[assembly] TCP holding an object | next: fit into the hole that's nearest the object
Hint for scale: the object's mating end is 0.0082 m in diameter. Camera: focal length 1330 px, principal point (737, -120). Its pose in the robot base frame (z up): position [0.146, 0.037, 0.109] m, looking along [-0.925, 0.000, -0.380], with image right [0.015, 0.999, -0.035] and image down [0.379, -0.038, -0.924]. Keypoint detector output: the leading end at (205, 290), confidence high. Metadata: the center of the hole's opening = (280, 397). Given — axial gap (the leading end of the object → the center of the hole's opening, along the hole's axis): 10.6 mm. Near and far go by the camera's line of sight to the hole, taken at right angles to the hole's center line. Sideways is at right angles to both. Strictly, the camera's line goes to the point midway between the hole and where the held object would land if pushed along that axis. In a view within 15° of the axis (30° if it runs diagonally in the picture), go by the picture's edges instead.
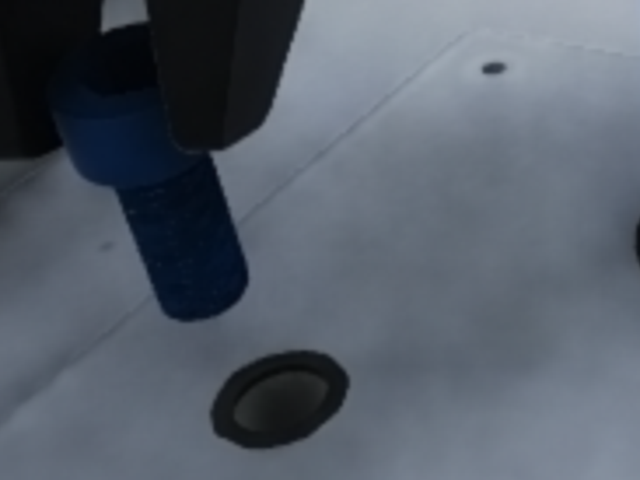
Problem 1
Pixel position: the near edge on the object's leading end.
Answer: (212, 321)
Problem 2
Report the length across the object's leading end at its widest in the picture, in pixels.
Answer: 96
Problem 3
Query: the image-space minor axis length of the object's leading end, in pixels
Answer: 61
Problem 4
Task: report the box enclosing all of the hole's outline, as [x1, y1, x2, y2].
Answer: [232, 364, 327, 431]
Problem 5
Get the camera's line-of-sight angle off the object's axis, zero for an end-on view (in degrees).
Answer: 44.9
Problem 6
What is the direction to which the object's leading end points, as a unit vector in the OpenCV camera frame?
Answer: [0.02, 0.84, 0.54]
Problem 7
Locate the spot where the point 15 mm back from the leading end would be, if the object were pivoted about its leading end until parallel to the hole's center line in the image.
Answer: (175, 157)
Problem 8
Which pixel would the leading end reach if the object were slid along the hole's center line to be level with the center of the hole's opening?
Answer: (225, 376)
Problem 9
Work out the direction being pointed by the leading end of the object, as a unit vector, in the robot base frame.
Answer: [-0.18, -0.01, -0.98]
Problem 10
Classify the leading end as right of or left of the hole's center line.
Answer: left
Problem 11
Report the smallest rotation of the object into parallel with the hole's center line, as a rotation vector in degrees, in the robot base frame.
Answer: [1, -11, 0]
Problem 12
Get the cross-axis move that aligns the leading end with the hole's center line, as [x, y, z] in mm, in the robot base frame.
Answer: [3.1, 6.3, 0.0]
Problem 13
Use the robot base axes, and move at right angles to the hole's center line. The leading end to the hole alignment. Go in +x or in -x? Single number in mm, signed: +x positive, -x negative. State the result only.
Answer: 3.1
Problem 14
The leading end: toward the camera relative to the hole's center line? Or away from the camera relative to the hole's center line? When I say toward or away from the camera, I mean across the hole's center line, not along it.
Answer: away
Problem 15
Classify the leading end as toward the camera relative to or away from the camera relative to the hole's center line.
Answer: away
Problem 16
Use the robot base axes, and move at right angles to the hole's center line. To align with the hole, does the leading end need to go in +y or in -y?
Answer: +y
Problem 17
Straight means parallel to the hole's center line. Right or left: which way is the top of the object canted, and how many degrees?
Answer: Left, 4.1 degrees
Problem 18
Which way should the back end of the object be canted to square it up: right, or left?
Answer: It should be canted right.
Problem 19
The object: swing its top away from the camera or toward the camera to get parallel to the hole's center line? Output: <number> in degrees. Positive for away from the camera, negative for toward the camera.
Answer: 9.9
